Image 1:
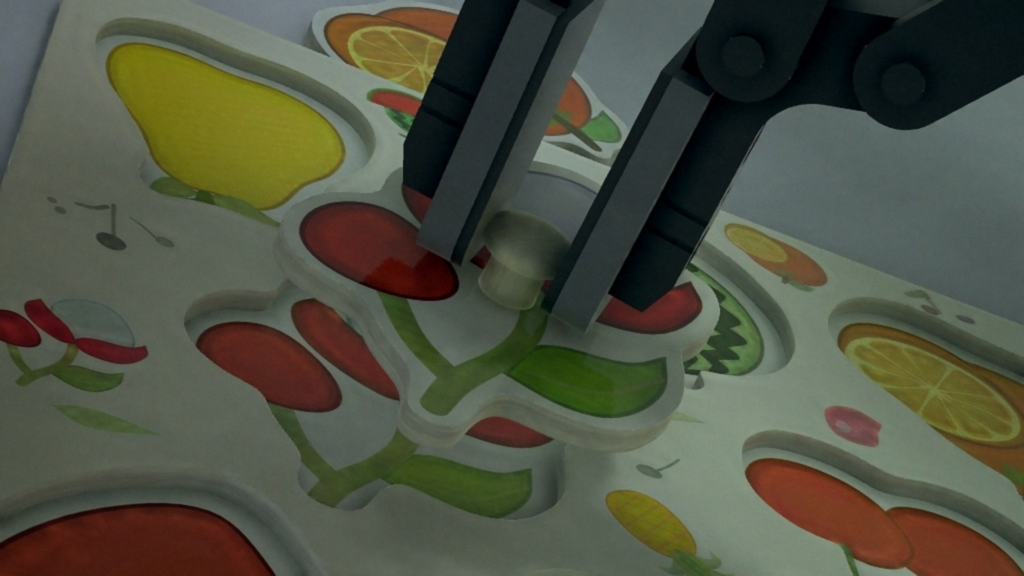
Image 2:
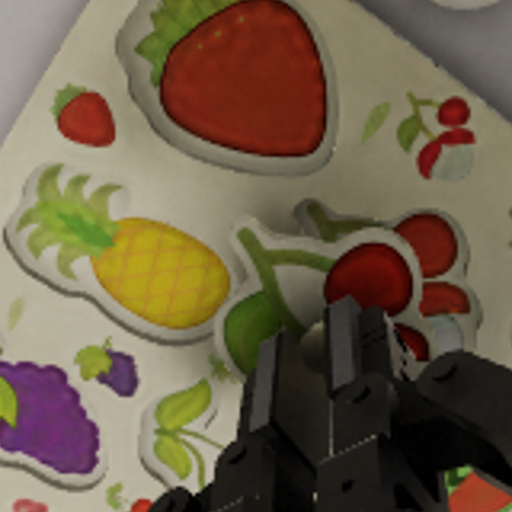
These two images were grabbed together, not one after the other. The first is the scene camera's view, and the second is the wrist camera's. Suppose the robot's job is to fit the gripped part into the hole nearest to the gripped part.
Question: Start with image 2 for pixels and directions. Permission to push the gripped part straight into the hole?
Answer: No. Swing the gripped part's rear end 2 degrees right and 4 degrees farther from the camera, pivoting on its leading end. Move the gripped part 15 mm right and 8 mm farther from the camera. Then guide it straight in.
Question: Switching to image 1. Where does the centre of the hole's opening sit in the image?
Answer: (411, 387)
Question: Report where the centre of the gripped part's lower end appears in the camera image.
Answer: (513, 309)
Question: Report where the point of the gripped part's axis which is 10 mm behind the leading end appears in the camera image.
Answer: (541, 249)
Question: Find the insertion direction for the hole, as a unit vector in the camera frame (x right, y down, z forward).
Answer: [-0.40, 0.81, 0.42]
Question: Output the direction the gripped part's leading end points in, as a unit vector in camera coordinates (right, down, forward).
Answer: [-0.38, 0.79, 0.49]
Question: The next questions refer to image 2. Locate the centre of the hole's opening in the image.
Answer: (380, 308)
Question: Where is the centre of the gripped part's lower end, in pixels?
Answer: (327, 339)
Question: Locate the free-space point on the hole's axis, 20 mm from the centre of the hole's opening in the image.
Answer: (385, 348)
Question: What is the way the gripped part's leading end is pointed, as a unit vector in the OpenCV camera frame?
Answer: [0.00, -0.55, 0.84]
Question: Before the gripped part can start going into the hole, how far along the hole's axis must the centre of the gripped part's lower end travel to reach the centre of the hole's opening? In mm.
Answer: 25 mm
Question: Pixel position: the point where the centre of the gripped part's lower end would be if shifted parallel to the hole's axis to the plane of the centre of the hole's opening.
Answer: (326, 289)
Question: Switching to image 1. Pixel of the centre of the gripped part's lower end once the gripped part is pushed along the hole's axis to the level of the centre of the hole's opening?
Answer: (440, 457)
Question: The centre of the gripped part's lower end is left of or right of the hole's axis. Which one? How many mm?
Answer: Right, 8 mm
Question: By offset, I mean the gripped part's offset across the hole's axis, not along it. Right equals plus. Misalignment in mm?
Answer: 8 mm
